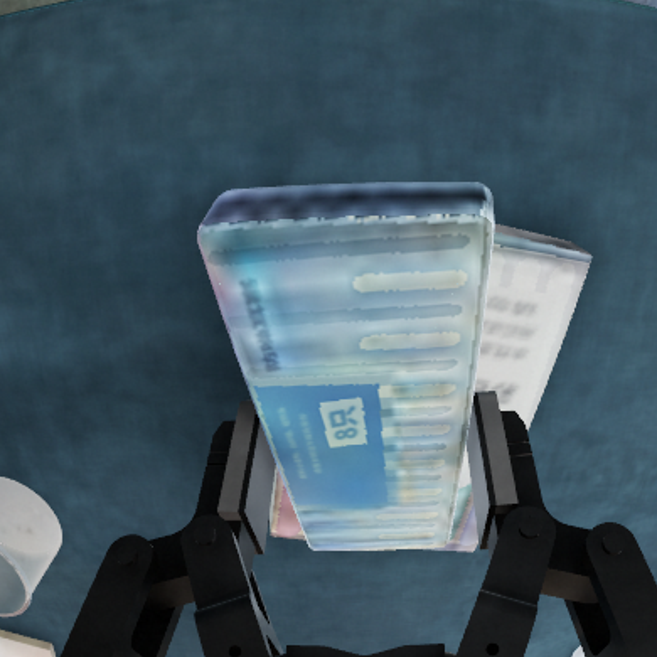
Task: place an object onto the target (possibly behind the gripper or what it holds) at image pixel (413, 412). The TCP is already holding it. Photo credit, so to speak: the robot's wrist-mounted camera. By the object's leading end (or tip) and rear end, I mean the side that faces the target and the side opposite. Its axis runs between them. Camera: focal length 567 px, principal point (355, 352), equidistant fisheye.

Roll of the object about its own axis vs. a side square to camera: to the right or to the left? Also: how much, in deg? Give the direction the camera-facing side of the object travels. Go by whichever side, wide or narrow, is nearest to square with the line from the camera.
2.2° left

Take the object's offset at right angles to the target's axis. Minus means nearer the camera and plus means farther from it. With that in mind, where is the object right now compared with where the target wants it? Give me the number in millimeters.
-24.8 mm

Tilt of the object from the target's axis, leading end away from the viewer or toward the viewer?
Toward

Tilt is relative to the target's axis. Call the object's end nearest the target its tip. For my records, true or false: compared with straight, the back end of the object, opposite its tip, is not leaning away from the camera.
False

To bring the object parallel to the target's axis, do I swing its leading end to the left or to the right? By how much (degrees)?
7.1° left

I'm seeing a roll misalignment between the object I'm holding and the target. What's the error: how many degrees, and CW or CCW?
15.4° CCW
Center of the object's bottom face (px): (371, 407)
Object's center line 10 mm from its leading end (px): (372, 437)
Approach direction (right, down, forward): [-0.05, -0.43, 0.90]
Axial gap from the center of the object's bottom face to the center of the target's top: 0.0317 m
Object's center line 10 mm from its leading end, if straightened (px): (374, 427)
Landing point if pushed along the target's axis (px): (364, 358)
